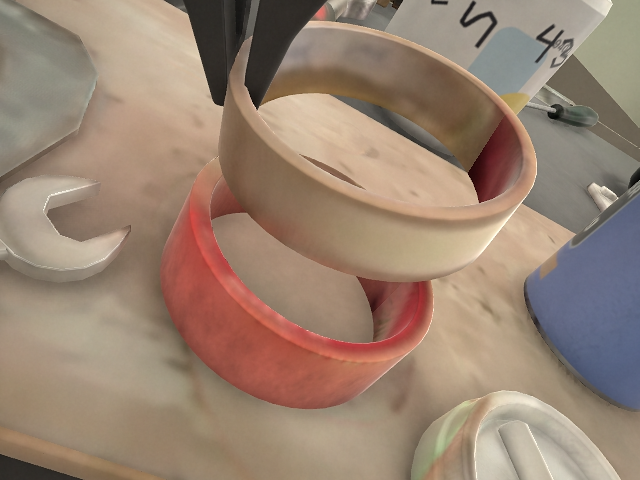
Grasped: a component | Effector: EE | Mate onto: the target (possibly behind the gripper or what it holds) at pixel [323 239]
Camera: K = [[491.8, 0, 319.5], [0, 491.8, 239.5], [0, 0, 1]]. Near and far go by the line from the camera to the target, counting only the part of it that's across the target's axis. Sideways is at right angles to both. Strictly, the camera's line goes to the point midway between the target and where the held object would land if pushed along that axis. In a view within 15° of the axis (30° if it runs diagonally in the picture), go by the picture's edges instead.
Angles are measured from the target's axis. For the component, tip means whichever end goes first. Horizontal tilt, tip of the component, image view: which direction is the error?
Right
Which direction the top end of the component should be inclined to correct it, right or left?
It should be inclined to the right.
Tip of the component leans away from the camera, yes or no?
Yes
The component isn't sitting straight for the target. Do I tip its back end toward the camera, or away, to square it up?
Away
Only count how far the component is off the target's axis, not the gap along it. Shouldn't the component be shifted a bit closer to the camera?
Yes
